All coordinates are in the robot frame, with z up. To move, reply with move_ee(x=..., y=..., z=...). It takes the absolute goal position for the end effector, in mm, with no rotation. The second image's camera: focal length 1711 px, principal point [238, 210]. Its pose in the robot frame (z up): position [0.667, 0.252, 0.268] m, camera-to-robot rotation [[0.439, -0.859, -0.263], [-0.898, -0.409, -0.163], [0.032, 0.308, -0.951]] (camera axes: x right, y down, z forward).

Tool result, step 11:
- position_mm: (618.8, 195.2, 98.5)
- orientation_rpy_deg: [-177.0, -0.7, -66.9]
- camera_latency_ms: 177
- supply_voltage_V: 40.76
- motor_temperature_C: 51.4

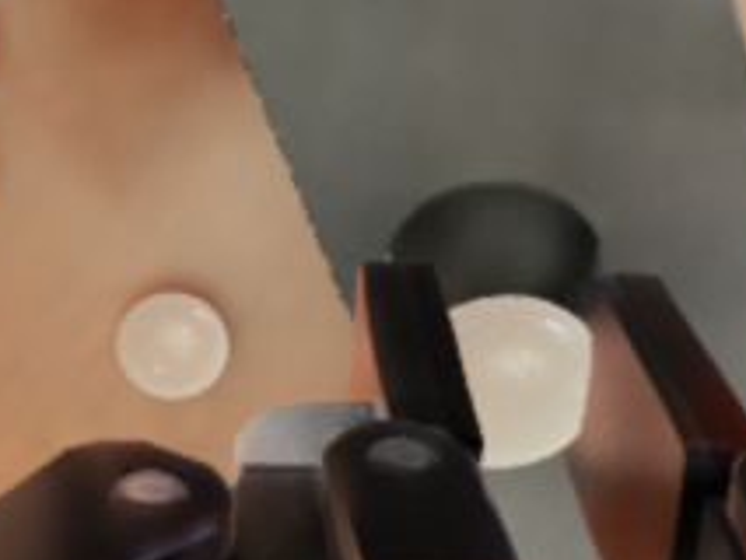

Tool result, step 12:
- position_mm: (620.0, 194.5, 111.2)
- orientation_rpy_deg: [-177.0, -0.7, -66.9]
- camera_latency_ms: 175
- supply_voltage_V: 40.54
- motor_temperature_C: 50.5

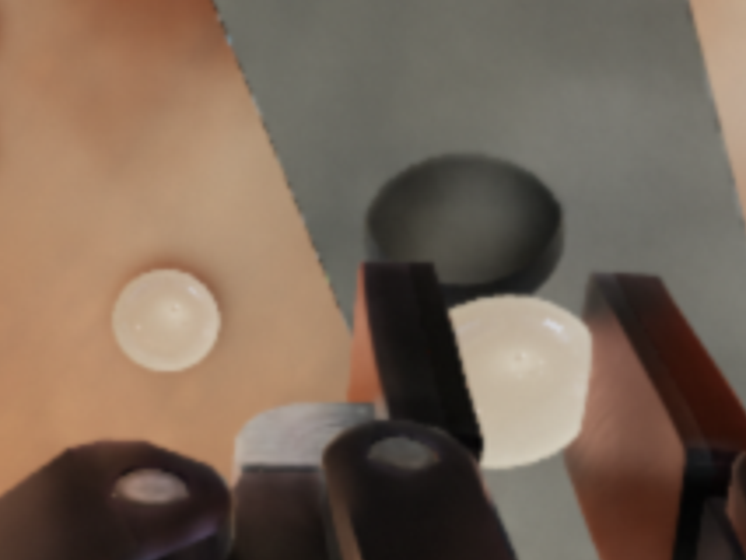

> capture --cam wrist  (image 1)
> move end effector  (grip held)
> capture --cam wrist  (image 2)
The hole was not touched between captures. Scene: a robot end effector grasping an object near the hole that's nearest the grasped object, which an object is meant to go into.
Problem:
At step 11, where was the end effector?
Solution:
(618.8, 195.2, 98.5)
